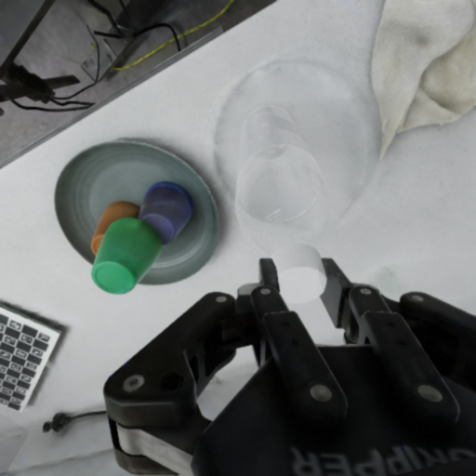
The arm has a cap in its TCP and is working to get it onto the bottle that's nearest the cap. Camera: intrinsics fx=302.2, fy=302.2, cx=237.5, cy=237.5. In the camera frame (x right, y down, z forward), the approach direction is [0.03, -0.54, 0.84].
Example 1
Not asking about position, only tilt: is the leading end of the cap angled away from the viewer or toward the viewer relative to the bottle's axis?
Toward
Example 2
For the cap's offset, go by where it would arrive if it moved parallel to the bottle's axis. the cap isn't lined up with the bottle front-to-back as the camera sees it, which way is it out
back, away from the camera
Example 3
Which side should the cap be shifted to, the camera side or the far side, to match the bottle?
The camera side, 1.7 mm.
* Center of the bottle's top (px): x=290, y=241
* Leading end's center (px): x=294, y=262
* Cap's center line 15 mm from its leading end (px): x=298, y=282
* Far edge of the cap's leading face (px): x=297, y=279
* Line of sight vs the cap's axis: 46.3°
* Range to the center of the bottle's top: 18.9 cm
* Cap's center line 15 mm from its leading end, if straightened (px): x=297, y=280
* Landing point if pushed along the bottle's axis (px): x=290, y=244
